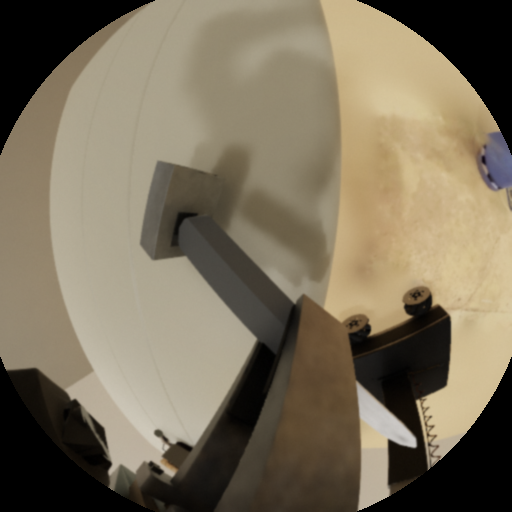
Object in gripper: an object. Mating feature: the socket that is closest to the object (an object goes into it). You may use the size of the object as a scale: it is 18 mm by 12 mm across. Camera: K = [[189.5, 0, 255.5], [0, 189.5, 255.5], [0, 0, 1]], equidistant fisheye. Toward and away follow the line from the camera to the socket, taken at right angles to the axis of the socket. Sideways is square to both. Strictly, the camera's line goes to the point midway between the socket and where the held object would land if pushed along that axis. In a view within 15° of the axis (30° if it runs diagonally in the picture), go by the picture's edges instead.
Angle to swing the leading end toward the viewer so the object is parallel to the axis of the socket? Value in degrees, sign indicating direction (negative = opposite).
-9

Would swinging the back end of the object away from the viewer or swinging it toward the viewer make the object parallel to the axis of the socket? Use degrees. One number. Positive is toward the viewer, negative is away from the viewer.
9

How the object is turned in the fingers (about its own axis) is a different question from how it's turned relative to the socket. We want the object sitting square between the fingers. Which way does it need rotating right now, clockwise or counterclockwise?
It needs rotating clockwise, by 11°.

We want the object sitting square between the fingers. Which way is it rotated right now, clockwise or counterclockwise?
Right now it's rotated counterclockwise, by 11°.

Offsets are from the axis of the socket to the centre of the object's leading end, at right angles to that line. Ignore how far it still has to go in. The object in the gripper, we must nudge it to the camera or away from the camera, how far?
Away from the camera, 2.5 mm.

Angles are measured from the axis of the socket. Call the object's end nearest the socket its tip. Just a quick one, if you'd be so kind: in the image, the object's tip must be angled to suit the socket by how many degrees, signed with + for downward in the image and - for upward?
+11°

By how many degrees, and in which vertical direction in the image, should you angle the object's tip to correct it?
11° down

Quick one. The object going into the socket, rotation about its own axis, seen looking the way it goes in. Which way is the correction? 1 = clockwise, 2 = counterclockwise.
1

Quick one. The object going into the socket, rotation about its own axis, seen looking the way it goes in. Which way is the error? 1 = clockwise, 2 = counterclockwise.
2
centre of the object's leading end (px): [189, 226]
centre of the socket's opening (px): [184, 229]
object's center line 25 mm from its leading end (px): [219, 261]
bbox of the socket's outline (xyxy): [170, 212, 198, 246]
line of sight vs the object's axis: 52°
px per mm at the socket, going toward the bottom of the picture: 1.9
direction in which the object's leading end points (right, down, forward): [-0.68, -0.67, 0.30]
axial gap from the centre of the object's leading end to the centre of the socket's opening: 4.4 mm
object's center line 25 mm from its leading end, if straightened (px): [222, 249]
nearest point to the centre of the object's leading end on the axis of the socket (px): [188, 233]
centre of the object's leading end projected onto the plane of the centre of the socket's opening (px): [184, 222]
